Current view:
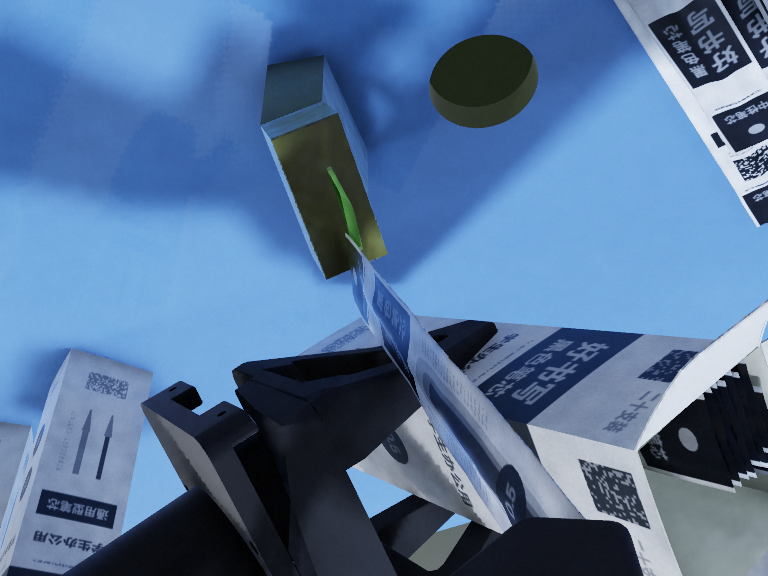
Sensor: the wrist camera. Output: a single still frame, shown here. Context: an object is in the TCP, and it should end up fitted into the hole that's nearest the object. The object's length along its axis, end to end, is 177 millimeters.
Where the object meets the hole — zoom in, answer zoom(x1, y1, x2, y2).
zoom(180, 60, 540, 420)
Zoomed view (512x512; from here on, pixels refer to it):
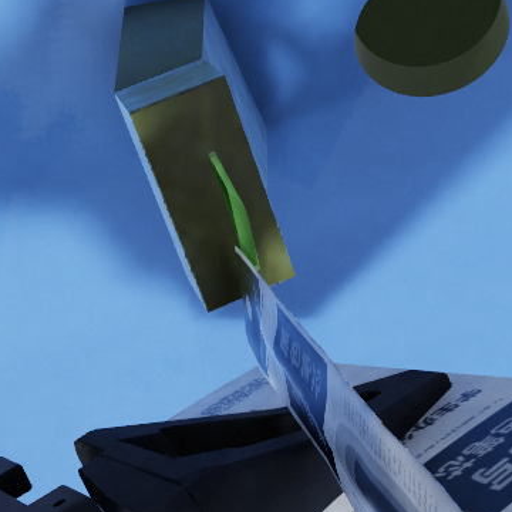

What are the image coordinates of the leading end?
(242, 298)

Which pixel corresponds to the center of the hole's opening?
(237, 211)

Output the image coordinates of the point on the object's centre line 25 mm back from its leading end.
(266, 330)

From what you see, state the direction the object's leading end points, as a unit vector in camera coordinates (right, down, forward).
[-0.24, -0.30, 0.92]

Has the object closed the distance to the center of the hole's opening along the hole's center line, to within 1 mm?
No

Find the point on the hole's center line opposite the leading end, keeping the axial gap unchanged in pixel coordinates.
(242, 217)

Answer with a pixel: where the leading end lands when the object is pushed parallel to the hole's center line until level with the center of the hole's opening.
(237, 291)

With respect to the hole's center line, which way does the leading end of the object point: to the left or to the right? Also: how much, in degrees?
1° right

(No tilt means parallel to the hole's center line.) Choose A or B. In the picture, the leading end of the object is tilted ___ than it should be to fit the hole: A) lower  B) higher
A

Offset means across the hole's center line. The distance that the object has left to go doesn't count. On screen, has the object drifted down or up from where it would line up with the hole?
Down

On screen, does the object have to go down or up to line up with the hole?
Up
